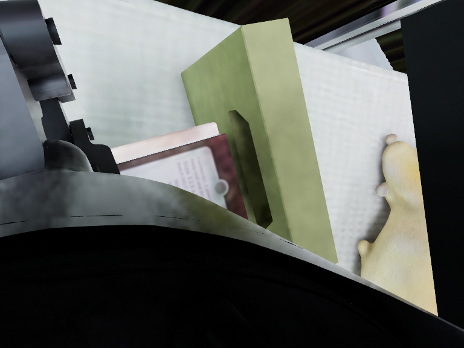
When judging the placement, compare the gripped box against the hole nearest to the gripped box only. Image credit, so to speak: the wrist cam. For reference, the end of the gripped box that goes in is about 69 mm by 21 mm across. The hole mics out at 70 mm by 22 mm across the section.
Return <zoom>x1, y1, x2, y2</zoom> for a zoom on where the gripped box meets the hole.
<zoom>120, 70, 350, 300</zoom>
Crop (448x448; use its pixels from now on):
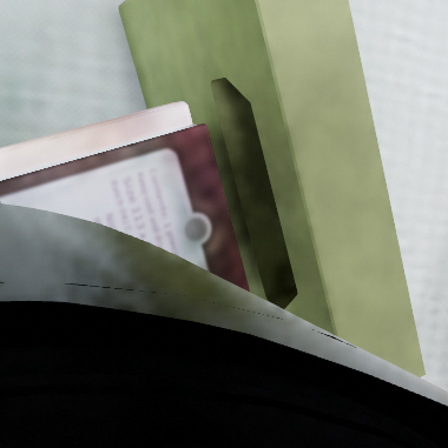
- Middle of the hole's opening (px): (255, 198)
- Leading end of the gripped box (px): (216, 211)
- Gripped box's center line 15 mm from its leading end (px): (171, 227)
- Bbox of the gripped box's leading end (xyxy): [177, 100, 252, 312]
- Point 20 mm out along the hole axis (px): (193, 221)
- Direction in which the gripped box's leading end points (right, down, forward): [0.87, -0.31, 0.38]
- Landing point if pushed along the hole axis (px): (238, 203)
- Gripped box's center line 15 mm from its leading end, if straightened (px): (171, 228)

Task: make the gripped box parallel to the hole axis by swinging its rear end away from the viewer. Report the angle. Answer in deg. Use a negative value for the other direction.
1

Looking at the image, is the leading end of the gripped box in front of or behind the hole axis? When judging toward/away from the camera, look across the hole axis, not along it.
Behind
